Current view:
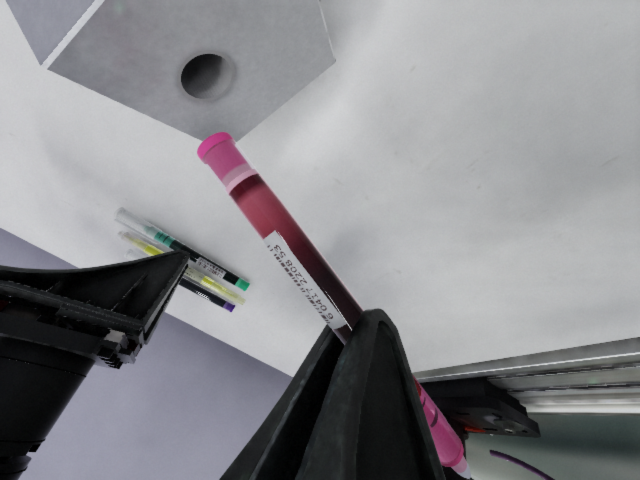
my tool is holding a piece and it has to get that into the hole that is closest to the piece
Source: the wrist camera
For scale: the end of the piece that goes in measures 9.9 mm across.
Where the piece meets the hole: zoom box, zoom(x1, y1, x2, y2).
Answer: zoom(40, 0, 310, 270)
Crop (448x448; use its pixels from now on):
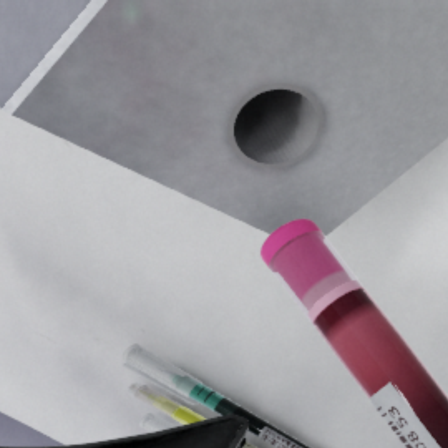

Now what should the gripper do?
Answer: Tilt the piece's back end 7.3° to the left and 9.4° toward the viewer, pivoting on its leading end. Move the piece 0.7 cm to the right and 0.6 cm toward the viewer. Then push it straight in.

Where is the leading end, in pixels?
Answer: x=286, y=238

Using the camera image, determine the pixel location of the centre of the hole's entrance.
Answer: x=278, y=129

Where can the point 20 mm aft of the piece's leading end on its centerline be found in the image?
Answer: x=368, y=344

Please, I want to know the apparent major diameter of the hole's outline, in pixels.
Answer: 86

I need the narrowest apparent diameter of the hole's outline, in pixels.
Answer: 73

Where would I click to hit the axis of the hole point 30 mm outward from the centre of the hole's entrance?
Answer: x=382, y=307

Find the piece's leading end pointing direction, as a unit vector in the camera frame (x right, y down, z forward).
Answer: [-0.60, -0.79, -0.11]

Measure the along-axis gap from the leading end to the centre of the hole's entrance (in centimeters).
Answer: 1.1

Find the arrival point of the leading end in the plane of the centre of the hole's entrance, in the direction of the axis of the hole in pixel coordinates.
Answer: x=252, y=178
